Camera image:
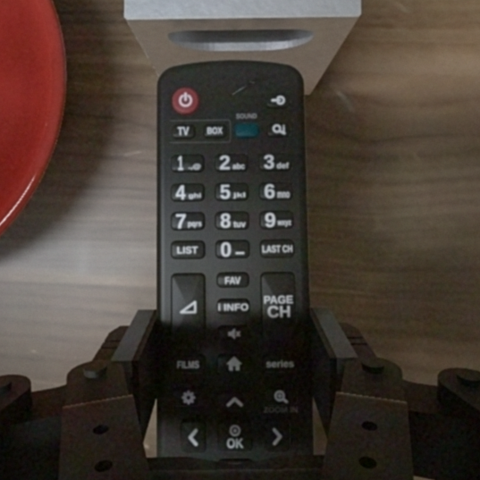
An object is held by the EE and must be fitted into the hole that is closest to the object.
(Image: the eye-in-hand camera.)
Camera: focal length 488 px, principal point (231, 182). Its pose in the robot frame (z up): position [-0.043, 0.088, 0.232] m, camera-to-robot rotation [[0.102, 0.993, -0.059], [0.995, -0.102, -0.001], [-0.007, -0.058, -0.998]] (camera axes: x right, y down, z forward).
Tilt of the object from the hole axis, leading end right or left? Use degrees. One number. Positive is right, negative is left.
0
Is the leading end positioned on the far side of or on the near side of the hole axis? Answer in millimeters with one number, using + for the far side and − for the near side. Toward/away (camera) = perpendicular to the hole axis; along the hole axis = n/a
-5.8
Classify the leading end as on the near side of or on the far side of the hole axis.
near side
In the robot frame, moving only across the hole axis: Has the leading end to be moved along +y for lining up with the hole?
yes
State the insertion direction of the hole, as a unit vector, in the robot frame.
[-1.00, 0.09, 0.00]
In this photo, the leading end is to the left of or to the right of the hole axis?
left
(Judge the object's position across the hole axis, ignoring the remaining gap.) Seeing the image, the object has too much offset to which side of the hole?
The left
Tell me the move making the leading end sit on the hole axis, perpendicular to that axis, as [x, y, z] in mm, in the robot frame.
[0.3, 3.4, -5.8]
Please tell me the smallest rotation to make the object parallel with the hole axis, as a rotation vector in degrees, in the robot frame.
[0, -1, 0]
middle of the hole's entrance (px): (240, 40)
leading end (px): (230, 63)
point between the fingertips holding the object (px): (233, 345)
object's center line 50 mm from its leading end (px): (232, 224)
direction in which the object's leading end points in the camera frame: [-0.01, -1.00, 0.05]
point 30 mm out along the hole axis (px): (241, 132)
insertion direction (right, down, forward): [-0.01, -1.00, 0.06]
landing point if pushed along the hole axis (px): (229, 34)
